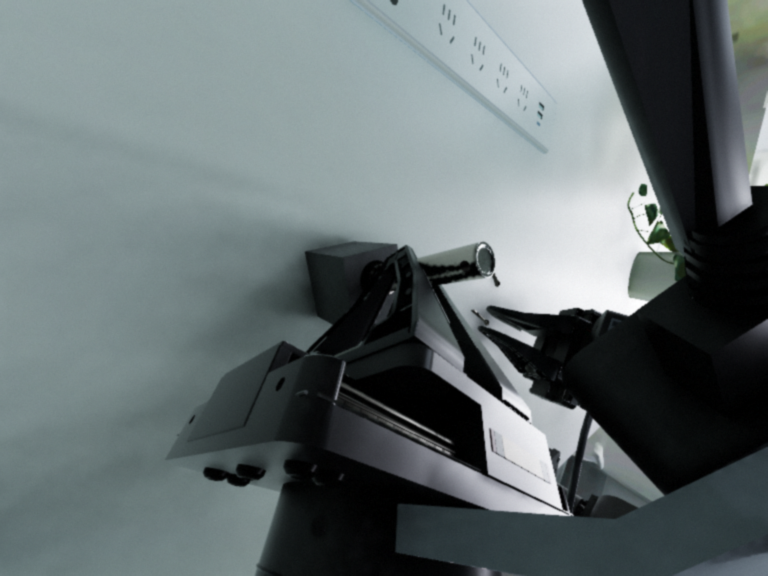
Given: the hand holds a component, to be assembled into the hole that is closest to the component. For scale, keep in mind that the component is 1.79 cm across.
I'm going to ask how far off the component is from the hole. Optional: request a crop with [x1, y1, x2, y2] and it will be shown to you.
[320, 210, 500, 390]
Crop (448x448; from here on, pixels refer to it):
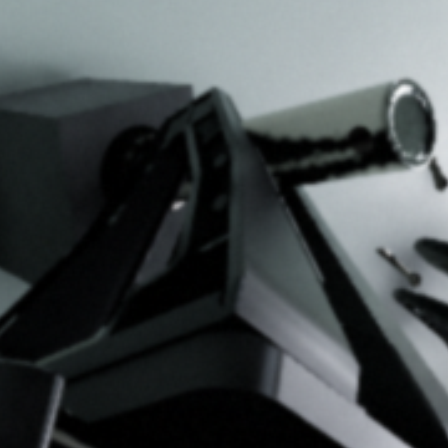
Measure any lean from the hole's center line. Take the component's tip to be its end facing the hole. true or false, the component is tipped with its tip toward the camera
false
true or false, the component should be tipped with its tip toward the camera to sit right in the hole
true
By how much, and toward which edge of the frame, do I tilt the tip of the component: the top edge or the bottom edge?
15° toward the top edge
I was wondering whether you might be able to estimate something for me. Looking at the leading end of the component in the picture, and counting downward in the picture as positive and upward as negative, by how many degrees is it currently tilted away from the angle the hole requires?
+15°
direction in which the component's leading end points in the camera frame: [-0.62, 0.10, 0.78]
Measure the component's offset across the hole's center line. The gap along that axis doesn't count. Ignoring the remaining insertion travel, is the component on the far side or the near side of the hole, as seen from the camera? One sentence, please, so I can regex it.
It is on the far side.
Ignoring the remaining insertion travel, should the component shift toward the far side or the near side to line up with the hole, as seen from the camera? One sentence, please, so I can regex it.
It should shift toward the near side.
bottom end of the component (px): (154, 174)
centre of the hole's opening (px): (138, 171)
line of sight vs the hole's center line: 38 deg
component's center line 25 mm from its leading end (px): (233, 159)
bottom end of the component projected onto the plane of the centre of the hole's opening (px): (146, 173)
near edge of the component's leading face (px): (121, 167)
